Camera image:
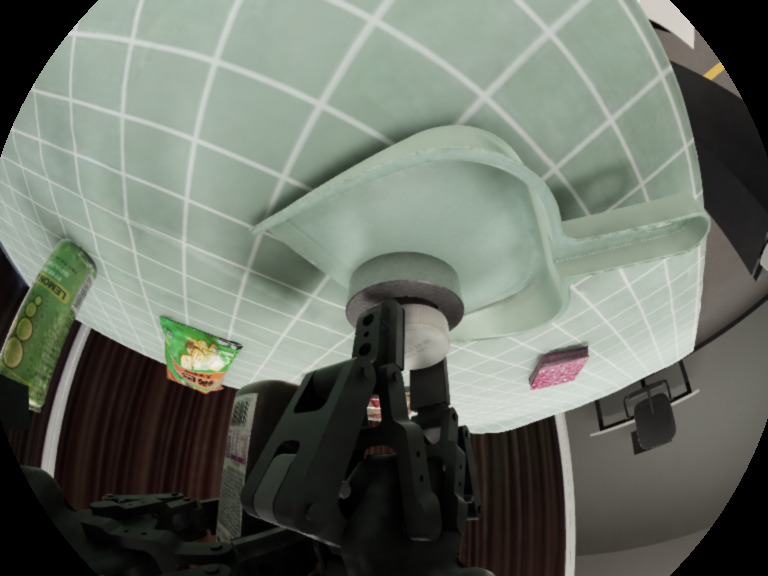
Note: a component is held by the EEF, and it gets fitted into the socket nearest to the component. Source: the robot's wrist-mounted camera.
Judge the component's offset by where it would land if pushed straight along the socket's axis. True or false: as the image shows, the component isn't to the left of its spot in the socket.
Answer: True
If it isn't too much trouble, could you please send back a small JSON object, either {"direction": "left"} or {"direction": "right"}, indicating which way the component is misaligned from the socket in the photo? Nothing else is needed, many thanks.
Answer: {"direction": "right"}
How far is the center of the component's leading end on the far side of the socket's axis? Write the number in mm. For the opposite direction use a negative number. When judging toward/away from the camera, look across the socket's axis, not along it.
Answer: -0.3
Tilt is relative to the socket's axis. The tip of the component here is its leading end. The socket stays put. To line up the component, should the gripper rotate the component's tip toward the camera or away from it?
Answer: Rotate the tip 9° toward the camera.
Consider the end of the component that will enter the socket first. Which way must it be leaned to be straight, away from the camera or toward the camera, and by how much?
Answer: Toward the camera, 9°
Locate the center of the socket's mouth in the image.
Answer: [405, 317]
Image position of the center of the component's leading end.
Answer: [411, 328]
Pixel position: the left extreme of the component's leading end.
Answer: [374, 329]
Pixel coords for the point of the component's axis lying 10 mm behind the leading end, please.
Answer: [411, 342]
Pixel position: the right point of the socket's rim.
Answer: [441, 316]
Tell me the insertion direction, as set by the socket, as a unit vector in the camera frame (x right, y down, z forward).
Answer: [0.03, -0.80, 0.60]
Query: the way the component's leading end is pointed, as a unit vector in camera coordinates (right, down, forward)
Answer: [0.04, -0.69, 0.72]
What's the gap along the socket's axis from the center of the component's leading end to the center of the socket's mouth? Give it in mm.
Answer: 7.2 mm
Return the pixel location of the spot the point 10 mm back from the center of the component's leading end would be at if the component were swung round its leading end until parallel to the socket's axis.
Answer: [411, 344]
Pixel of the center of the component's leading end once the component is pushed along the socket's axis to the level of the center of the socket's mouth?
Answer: [411, 317]
